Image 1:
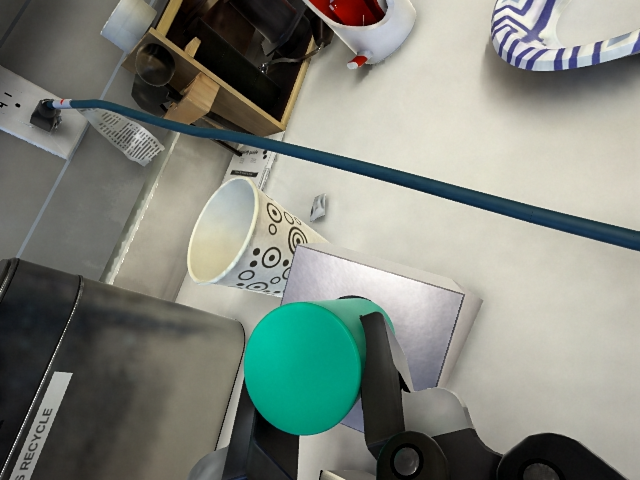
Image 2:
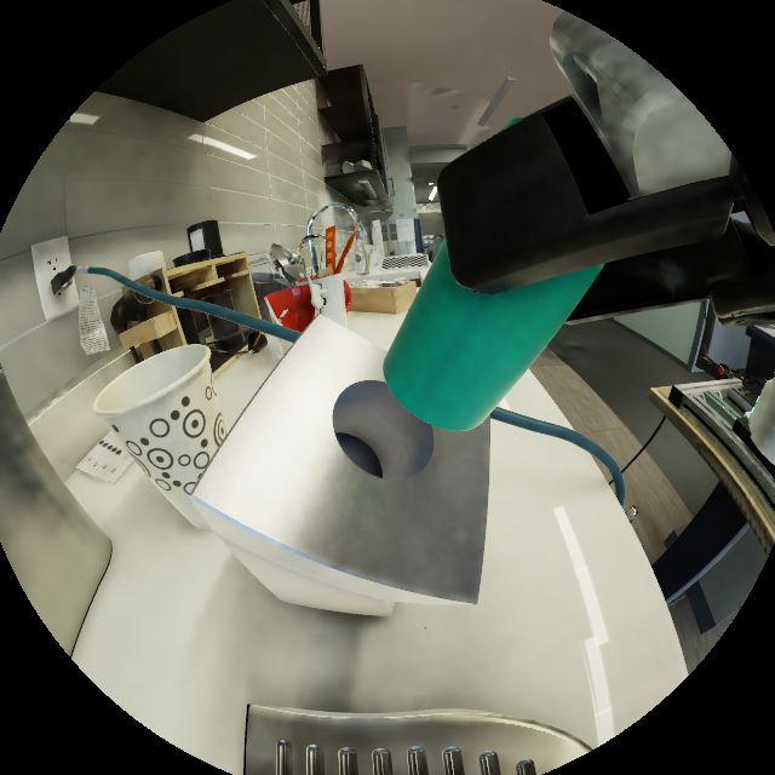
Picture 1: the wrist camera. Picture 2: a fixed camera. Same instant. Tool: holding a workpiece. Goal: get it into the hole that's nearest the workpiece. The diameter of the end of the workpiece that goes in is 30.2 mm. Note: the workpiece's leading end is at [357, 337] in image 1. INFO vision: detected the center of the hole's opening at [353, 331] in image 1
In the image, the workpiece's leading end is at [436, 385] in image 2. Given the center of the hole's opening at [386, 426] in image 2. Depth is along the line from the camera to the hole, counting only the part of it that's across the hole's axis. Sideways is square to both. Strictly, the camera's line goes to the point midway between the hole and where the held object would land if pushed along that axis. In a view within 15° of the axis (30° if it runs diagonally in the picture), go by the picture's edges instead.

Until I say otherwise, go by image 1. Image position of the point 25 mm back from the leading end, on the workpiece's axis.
[339, 345]
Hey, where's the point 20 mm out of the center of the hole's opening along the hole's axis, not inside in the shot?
[344, 344]
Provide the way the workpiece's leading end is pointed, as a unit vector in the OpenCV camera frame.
[0.33, 0.14, 0.93]
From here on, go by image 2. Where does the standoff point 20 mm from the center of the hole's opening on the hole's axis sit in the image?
[424, 386]
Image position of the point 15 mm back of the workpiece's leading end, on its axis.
[466, 339]
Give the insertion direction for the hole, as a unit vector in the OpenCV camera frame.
[-0.44, 0.56, 0.70]
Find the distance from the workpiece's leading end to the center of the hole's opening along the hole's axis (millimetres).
19
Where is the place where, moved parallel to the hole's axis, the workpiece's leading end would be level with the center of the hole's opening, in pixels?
[401, 421]
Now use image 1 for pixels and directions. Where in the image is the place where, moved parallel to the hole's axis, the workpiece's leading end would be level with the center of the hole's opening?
[363, 325]
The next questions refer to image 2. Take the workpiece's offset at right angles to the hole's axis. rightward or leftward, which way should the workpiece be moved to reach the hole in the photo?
leftward
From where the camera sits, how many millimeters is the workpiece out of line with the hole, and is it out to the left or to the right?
2 mm, to the right
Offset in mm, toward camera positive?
-5 mm
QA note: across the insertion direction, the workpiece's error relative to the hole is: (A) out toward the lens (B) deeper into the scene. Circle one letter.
B
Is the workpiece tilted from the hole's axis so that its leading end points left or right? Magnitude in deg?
9 degrees right
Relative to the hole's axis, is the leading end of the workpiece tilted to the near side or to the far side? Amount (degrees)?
3 degrees to the near side
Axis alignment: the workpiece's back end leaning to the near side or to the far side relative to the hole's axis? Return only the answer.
Far side
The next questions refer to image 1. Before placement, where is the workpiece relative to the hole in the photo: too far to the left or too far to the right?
It's too far to the right.
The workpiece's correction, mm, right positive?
-3 mm
